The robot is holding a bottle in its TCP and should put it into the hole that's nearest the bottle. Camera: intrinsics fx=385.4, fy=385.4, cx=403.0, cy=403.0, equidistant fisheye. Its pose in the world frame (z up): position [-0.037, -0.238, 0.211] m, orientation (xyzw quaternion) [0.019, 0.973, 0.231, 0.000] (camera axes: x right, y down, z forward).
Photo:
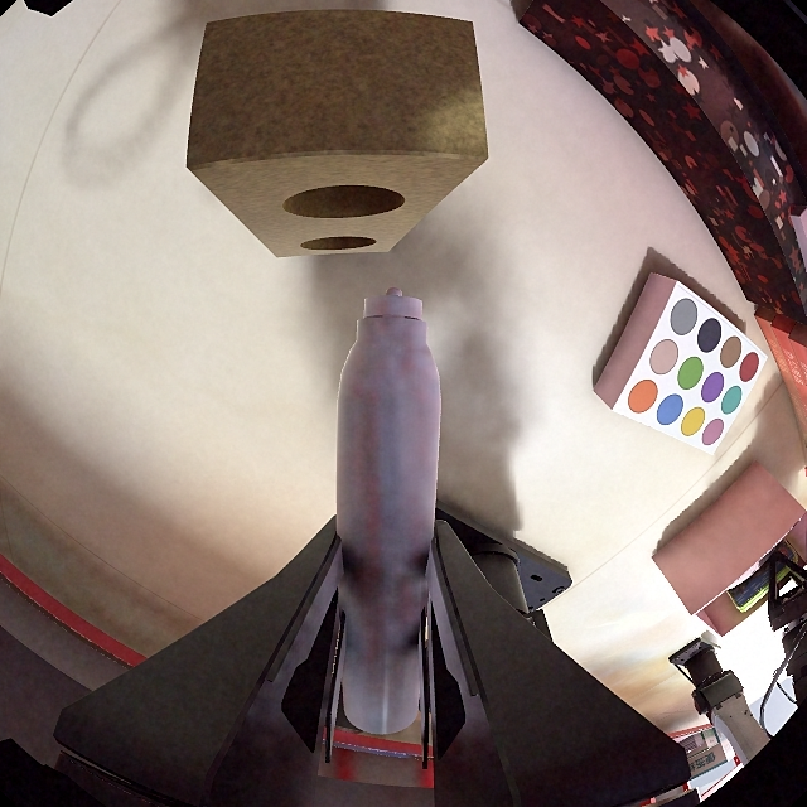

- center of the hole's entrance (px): (343, 203)
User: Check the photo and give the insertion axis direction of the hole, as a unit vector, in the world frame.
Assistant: [0.00, -0.98, -0.22]
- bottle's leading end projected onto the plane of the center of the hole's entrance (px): (390, 201)
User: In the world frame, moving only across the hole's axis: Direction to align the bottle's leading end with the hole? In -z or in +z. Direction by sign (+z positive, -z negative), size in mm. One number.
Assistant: 0.7
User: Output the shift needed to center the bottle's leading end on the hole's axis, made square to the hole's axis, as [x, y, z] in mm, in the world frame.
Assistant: [10.5, -0.2, 0.7]
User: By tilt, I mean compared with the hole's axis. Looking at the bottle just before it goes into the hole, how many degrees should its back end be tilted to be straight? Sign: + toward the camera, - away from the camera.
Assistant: -8.9°
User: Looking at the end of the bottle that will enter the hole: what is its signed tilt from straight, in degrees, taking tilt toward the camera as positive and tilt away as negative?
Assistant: -8.9°
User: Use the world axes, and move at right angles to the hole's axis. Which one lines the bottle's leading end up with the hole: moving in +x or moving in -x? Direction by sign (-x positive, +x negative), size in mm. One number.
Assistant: -10.5
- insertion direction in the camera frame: [-0.04, -0.97, -0.24]
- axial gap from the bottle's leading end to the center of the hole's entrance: 19.8 mm
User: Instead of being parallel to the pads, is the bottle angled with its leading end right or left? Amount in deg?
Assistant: 0.3 deg left
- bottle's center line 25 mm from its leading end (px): (389, 398)
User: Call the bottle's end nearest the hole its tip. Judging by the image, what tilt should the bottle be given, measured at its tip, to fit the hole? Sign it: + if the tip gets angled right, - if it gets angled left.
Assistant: -5.0°
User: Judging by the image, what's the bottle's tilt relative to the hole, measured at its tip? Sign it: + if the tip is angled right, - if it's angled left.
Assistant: 5.0°
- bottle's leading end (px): (393, 286)
